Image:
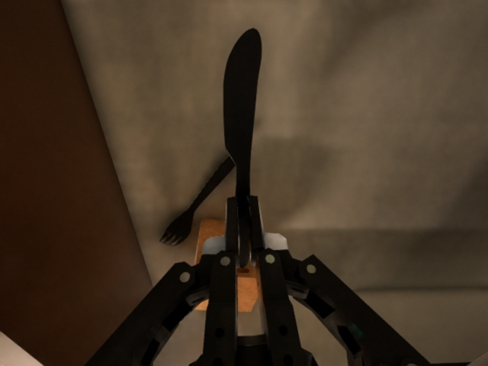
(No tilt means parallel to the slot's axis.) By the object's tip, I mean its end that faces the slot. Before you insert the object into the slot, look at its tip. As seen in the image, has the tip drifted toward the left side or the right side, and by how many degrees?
The right side, 12 degrees
